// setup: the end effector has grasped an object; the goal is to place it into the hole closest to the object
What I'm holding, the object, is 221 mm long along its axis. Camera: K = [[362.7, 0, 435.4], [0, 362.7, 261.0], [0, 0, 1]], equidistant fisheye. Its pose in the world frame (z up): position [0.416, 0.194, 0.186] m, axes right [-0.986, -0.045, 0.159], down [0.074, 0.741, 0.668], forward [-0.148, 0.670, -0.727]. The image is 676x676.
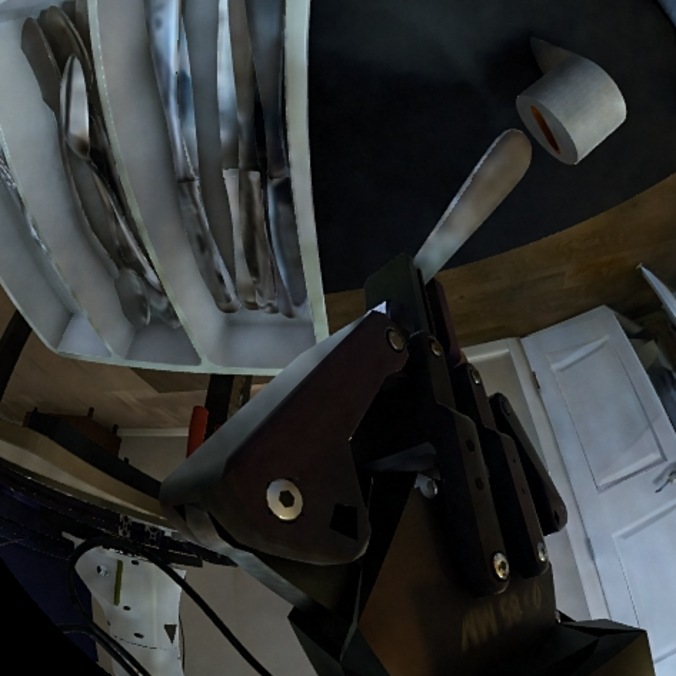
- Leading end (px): (526,137)
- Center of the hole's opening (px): (546,130)
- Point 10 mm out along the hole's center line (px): (529,145)
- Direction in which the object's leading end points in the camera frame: [0.61, -0.78, 0.12]
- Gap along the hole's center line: 8.8 mm
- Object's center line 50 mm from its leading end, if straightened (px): (434,216)
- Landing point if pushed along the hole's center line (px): (541,124)
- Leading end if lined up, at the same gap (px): (531,143)

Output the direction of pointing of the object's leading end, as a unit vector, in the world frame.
[-0.68, -0.52, -0.51]

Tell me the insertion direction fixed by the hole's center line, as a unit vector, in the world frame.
[-0.77, -0.59, -0.24]

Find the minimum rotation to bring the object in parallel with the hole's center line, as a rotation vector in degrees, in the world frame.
[-10, 14, 0]

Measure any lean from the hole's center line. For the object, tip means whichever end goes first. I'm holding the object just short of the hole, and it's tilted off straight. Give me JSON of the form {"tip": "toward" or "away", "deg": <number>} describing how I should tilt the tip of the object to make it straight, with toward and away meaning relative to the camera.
{"tip": "toward", "deg": 14}

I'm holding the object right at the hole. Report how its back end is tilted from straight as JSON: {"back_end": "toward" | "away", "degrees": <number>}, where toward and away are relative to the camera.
{"back_end": "toward", "degrees": 14}

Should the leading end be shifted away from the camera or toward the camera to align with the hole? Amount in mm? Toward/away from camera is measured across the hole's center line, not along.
Away, 0.2 mm
